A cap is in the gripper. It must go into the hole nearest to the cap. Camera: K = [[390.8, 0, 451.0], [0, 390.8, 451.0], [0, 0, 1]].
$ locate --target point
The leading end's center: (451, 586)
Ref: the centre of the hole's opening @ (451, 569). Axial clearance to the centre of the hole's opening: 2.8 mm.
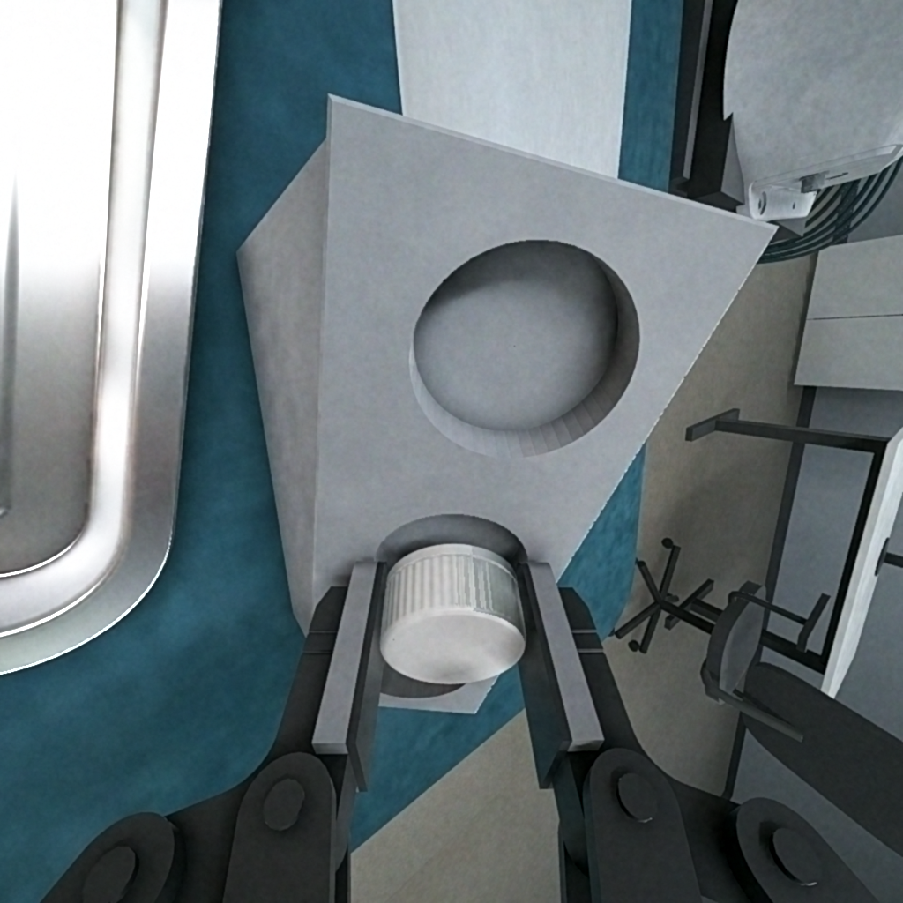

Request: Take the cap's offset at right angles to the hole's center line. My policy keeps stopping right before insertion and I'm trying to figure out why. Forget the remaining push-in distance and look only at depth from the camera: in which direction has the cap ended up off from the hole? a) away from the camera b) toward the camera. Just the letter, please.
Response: a
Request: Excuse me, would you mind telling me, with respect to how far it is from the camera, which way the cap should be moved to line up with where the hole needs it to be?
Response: Nearer the camera
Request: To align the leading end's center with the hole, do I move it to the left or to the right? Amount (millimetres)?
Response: 0.1 mm left
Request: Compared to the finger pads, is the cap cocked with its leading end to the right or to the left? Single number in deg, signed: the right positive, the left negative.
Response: 0
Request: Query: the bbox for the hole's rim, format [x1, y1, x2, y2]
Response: [373, 514, 528, 612]
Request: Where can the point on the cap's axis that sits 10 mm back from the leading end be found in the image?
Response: (452, 624)
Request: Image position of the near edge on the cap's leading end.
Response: (450, 543)
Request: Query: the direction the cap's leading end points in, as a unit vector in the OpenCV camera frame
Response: [-0.02, -0.59, 0.81]
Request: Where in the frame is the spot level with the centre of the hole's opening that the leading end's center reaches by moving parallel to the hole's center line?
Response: (451, 577)
